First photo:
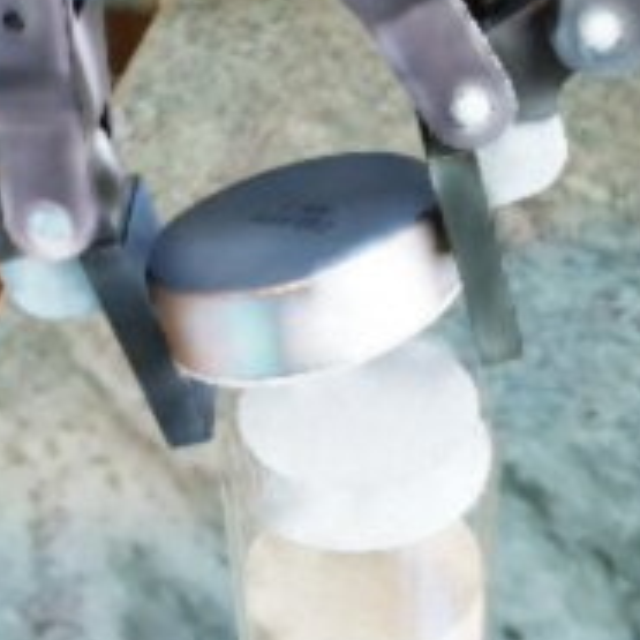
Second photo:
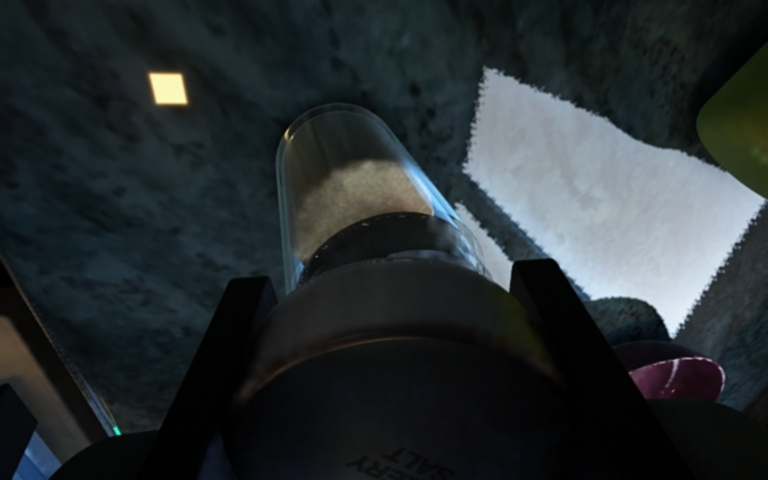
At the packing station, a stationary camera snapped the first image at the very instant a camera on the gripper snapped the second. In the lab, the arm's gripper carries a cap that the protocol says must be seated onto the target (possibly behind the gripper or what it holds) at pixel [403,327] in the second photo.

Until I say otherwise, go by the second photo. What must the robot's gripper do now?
Swing the cap's back end 11° right and 11° farther from the camera, pivoting on its leading end. Move the cap 4.5 mm right and 6.6 mm farther from the camera. Then push it straight on.
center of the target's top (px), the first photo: [358, 398]
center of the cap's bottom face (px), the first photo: [316, 301]
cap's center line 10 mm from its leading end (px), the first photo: [298, 243]
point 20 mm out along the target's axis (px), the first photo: [354, 291]
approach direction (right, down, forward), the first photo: [0.00, 0.83, 0.55]
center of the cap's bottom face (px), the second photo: [395, 378]
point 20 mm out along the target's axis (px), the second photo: [440, 420]
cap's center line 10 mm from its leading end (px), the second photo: [398, 435]
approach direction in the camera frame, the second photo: [-0.25, -0.56, 0.79]
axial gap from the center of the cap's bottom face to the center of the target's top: 14.4 mm
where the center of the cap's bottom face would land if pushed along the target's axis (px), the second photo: [374, 314]
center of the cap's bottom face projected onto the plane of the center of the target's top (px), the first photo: [321, 376]
